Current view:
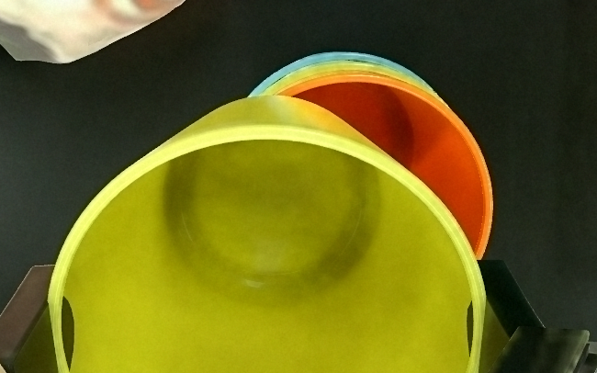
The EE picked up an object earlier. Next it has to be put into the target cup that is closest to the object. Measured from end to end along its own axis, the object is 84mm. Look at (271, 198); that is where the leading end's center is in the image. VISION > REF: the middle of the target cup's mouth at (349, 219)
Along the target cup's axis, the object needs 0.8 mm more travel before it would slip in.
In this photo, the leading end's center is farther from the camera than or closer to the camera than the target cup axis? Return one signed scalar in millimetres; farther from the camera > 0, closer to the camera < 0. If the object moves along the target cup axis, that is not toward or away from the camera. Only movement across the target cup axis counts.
-7.9
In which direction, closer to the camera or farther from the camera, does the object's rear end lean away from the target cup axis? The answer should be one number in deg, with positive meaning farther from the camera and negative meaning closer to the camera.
0.6
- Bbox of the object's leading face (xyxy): [174, 101, 367, 287]
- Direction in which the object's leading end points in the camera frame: [0.00, -0.41, 0.91]
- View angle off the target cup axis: 19.1°
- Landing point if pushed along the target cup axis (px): (271, 198)
